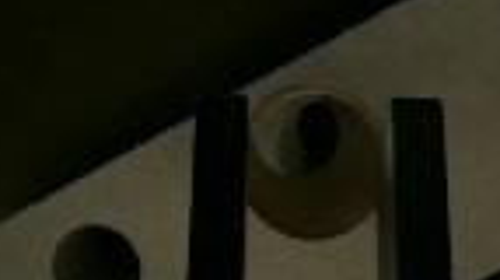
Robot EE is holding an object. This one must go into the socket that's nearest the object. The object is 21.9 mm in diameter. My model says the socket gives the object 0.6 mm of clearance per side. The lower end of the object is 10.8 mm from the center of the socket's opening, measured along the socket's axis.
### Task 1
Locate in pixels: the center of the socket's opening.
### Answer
[324, 149]
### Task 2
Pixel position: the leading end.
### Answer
[296, 133]
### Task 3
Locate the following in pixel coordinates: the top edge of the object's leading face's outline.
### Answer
[295, 85]
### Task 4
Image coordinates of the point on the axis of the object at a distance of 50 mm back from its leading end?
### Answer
[304, 147]
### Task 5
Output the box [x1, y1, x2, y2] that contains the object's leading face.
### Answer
[248, 85, 343, 181]
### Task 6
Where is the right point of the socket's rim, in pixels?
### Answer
[373, 150]
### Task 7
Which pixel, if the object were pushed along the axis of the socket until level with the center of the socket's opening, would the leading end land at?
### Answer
[303, 125]
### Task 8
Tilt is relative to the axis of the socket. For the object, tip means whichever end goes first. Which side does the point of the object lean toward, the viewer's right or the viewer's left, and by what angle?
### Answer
The viewer's left, 10.5°
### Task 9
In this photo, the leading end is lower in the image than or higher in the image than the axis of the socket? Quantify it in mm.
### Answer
Higher, 6 mm
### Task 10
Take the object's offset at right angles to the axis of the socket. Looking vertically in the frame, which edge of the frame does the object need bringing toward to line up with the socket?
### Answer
The bottom edge
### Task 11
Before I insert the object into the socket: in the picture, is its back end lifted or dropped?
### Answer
Lifted
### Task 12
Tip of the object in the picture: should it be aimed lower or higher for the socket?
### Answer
higher
